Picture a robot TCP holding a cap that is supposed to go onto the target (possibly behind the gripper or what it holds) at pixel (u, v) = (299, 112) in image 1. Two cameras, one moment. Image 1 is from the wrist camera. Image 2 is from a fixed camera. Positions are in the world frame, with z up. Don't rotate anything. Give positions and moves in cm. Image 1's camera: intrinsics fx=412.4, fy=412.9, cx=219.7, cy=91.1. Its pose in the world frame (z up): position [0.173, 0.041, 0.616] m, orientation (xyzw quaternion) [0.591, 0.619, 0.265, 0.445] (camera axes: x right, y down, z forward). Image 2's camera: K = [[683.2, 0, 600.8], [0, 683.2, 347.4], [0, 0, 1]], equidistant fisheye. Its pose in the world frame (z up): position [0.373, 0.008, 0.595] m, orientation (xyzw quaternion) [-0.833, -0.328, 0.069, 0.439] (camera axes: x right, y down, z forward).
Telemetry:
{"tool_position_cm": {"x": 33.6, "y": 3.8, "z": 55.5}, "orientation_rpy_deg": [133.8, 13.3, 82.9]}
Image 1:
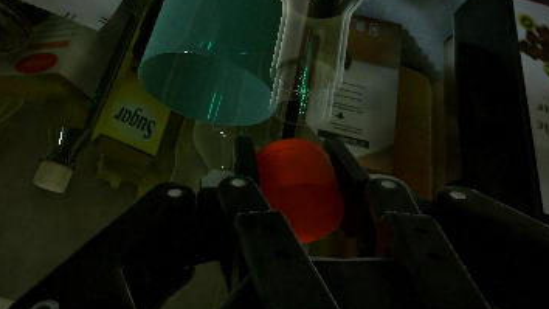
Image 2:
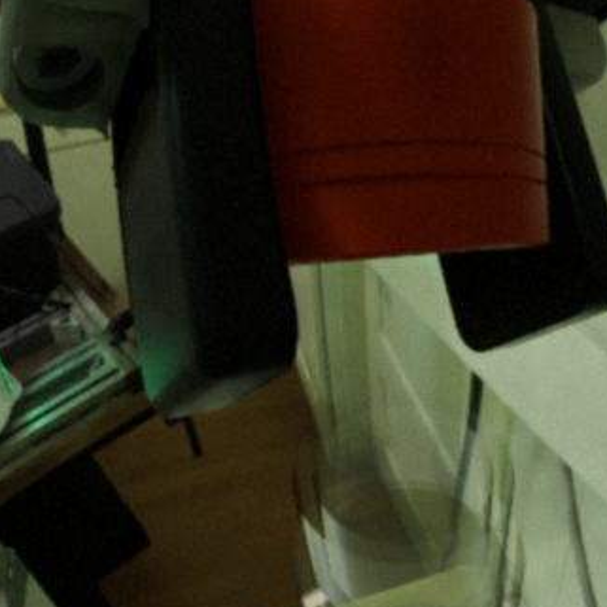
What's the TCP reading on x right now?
33.6
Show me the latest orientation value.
[133.8, 13.3, 82.9]
